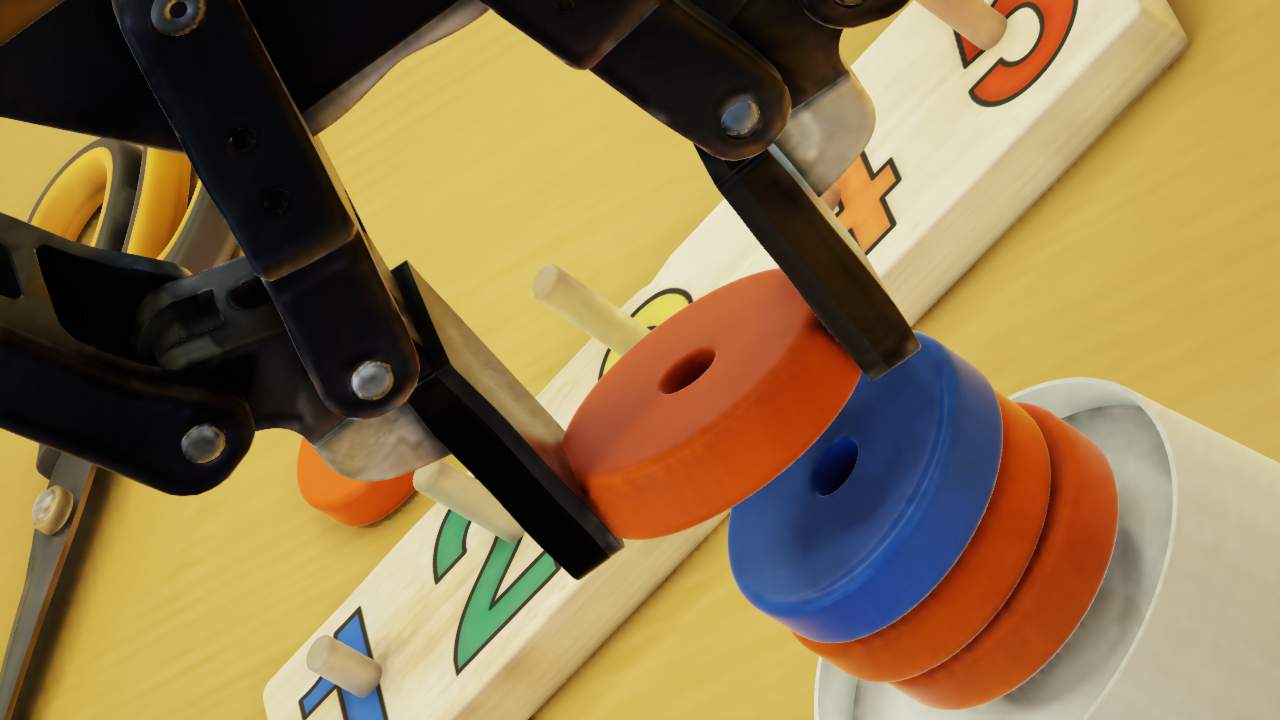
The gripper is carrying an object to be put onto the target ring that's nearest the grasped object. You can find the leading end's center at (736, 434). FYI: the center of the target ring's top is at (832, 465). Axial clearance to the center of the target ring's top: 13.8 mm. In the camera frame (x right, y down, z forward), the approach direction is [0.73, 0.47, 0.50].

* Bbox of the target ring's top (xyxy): [723, 325, 946, 609]
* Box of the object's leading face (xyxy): [603, 324, 872, 546]
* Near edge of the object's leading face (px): (797, 465)
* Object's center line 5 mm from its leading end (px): (711, 402)
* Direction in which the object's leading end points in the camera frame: [0.57, 0.74, 0.35]
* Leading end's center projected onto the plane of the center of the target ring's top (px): (821, 489)
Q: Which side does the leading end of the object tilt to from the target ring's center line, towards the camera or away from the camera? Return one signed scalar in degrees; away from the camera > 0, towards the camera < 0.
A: -8
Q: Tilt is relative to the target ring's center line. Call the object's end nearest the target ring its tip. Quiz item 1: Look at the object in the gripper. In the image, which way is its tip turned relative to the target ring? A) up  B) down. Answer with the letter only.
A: B
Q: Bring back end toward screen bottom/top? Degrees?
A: Toward screen bottom, 18°
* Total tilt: 20 degrees
